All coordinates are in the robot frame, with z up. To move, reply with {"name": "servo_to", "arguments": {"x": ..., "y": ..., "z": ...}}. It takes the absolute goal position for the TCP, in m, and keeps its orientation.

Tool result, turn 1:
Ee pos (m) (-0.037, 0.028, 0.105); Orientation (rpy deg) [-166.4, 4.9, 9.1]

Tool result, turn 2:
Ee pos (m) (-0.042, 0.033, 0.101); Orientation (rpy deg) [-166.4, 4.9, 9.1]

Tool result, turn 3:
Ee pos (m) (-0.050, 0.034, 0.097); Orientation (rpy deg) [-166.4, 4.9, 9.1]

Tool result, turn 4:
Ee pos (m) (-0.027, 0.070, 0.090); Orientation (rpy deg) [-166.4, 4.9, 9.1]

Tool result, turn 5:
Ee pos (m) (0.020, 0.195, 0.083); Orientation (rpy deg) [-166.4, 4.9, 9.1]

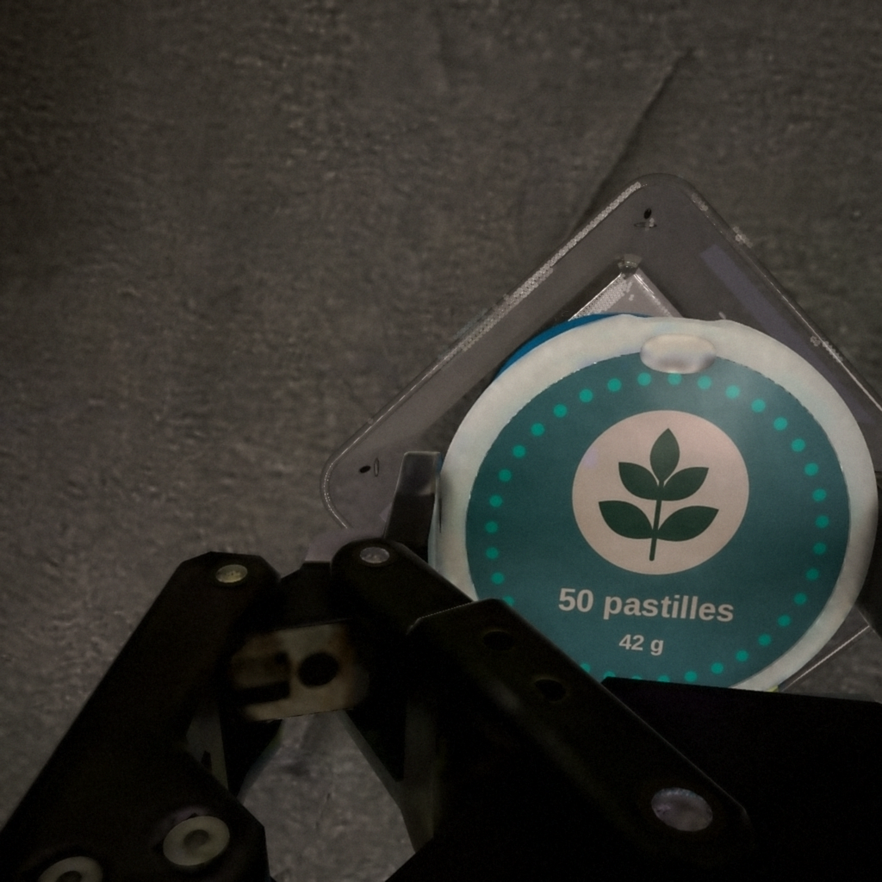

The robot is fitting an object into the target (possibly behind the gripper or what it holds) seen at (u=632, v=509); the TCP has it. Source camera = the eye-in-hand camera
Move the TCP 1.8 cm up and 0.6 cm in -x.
{"name": "servo_to", "arguments": {"x": 0.014, "y": 0.195, "z": 0.101}}
